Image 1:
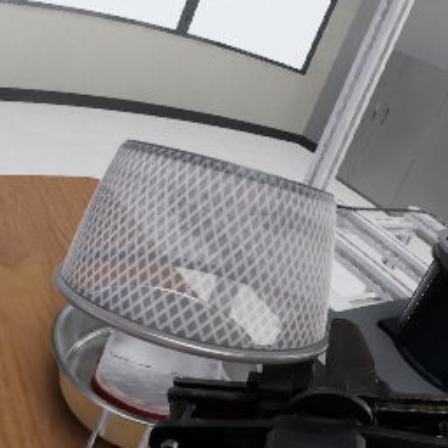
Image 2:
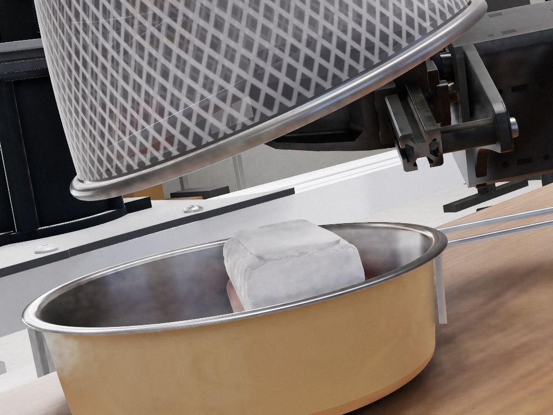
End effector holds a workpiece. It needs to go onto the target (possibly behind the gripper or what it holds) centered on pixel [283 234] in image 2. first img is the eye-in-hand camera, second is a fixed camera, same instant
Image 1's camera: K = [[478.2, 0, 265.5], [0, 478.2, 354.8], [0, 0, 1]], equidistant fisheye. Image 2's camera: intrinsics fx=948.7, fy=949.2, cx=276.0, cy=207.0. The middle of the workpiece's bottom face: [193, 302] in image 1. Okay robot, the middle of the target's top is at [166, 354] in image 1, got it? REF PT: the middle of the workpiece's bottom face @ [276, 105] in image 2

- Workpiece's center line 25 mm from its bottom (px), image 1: [209, 241]
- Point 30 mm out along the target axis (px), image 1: [184, 298]
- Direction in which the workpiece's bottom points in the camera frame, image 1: [-0.28, 0.90, 0.34]
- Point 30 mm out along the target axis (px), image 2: [263, 117]
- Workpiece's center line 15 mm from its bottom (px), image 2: [251, 50]
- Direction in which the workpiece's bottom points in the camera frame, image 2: [0.41, 0.89, 0.21]
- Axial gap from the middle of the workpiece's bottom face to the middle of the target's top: 32.2 mm
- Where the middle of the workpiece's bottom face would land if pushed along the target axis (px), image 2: [297, 229]
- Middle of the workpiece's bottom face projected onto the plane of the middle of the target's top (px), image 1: [173, 362]
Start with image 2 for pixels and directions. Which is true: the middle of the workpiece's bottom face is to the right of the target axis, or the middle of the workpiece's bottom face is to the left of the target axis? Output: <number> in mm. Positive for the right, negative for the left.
3.8
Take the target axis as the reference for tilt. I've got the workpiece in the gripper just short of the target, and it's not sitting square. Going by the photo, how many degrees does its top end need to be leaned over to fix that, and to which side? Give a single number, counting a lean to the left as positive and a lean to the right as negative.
-15°
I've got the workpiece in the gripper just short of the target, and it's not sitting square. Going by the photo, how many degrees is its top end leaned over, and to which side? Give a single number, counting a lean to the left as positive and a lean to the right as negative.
15°
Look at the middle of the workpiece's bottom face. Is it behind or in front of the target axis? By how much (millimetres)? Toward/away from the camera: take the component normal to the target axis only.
4.5 mm behind
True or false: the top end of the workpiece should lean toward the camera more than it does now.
False
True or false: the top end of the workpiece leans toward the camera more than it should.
True
